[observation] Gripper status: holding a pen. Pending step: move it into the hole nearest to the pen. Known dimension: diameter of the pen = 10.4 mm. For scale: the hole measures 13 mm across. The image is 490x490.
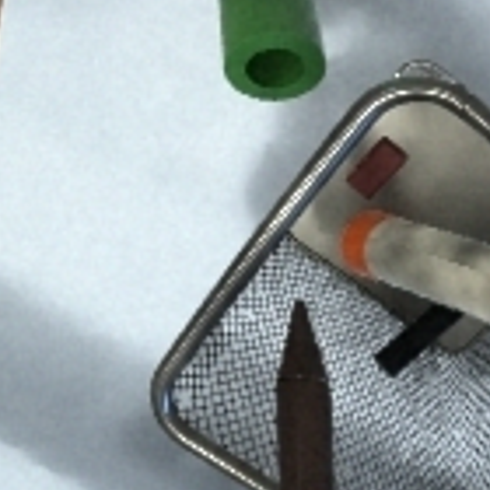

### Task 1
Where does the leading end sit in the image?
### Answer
(299, 301)

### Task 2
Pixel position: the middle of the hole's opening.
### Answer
(275, 68)

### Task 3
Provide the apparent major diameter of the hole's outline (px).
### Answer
60 px

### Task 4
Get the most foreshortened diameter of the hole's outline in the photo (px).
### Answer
40 px

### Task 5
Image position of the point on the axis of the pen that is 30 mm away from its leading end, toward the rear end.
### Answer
(305, 455)

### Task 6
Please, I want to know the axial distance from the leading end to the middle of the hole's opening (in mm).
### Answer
62.7 mm

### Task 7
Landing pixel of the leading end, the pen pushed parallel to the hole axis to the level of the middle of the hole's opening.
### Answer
(276, 72)

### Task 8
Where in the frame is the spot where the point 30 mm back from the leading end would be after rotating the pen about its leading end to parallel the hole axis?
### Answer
(310, 445)

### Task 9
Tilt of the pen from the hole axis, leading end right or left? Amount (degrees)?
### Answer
Right, 2°

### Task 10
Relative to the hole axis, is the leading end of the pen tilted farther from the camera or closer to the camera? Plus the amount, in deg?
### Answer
Closer, 12°

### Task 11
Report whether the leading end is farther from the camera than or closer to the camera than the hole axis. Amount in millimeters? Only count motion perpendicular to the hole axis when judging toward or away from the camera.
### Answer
Farther, 1.3 mm
